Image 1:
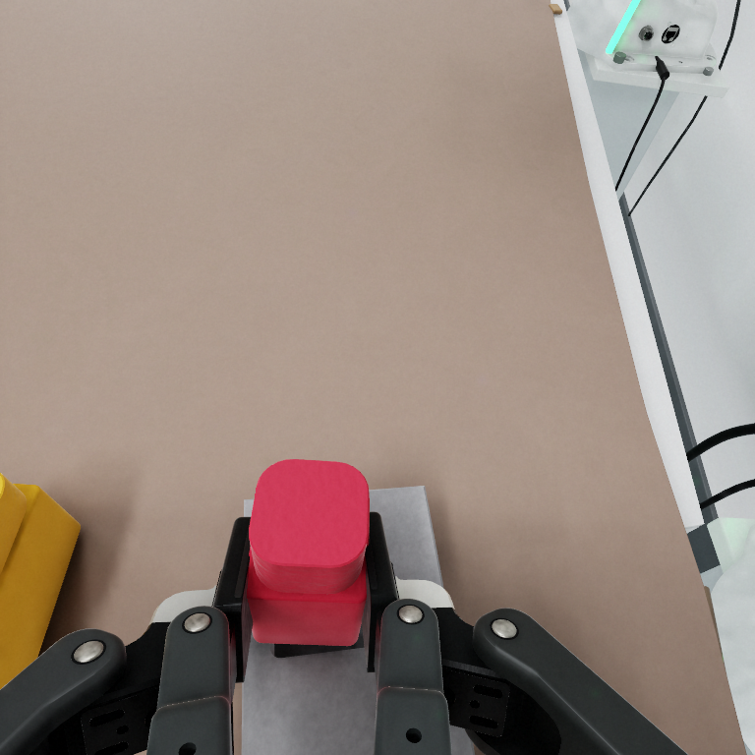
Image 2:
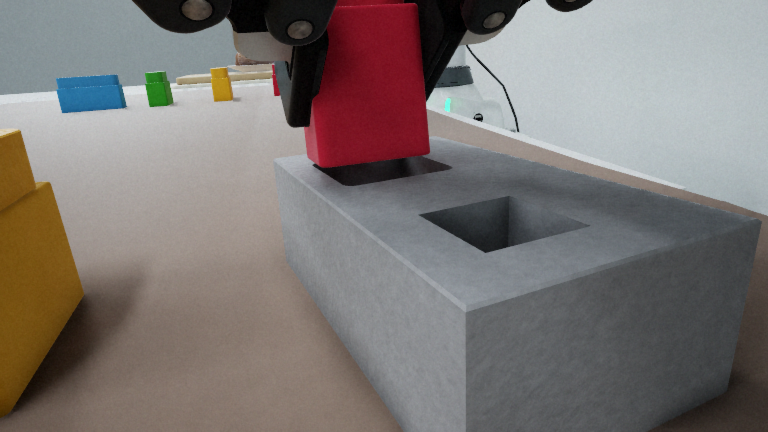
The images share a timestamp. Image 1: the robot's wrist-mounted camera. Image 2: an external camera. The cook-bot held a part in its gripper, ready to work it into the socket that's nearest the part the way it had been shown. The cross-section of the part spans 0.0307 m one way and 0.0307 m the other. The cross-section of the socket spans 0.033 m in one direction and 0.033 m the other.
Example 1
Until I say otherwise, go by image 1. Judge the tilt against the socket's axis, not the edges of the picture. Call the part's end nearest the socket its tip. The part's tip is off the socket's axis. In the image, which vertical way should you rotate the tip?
Up
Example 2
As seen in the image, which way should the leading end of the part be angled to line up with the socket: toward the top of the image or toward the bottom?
top
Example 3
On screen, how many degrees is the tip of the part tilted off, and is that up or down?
6°, down
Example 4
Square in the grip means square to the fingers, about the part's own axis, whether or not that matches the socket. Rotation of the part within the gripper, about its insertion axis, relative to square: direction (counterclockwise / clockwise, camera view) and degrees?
clockwise, 4°
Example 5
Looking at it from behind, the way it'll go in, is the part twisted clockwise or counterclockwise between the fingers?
clockwise
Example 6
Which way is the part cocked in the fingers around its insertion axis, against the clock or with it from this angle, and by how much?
With the clock, 4°
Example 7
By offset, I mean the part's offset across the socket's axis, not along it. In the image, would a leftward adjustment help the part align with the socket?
No
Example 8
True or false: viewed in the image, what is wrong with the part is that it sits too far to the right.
False
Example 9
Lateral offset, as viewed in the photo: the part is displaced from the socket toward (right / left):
Left
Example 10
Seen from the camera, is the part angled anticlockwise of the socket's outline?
No
